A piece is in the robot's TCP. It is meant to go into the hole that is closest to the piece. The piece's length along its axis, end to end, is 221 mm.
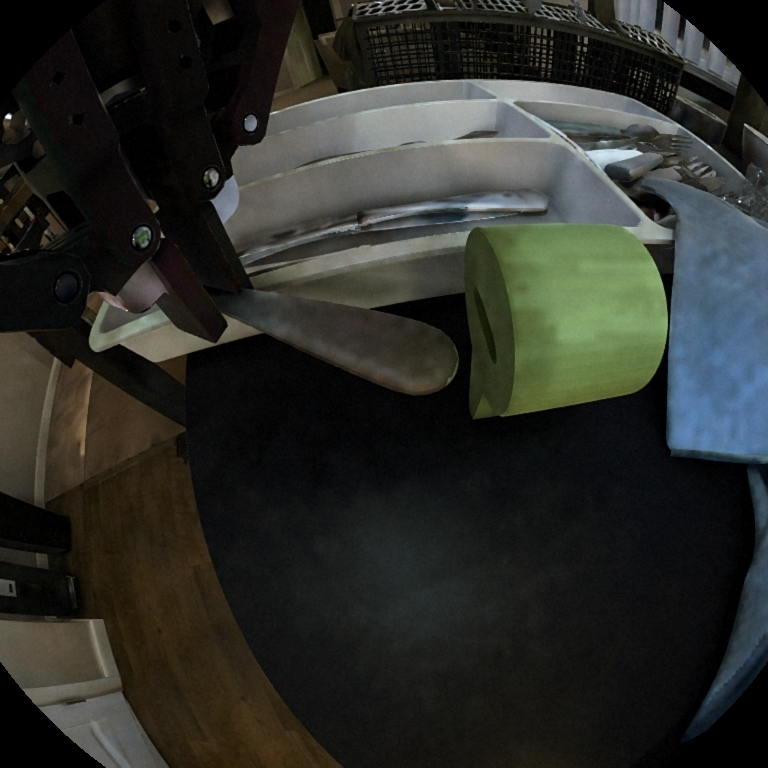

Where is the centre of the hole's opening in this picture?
(484, 322)
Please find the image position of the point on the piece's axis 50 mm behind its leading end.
(284, 315)
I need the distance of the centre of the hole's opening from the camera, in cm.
8.1 cm
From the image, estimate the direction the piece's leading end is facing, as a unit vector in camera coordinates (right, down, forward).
[0.93, 0.32, -0.19]
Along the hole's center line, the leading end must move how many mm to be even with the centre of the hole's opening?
8.2 mm
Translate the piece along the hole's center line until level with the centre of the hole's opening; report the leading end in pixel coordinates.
(488, 366)
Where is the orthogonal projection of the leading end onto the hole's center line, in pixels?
(451, 326)
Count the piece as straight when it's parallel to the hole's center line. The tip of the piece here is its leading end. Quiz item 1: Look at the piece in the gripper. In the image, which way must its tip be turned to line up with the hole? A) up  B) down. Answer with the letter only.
A
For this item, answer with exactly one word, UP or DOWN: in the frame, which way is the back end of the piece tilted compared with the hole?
UP
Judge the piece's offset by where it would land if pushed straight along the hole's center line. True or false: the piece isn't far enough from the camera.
False
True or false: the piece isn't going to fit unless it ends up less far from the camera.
True
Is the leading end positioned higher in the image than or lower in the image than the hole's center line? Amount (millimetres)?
lower, 10.8 mm
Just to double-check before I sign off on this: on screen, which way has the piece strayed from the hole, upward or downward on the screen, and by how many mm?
Downward, 10.8 mm
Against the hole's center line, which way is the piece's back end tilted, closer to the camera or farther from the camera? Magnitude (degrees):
farther, 9°
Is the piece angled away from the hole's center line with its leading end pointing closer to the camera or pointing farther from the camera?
closer
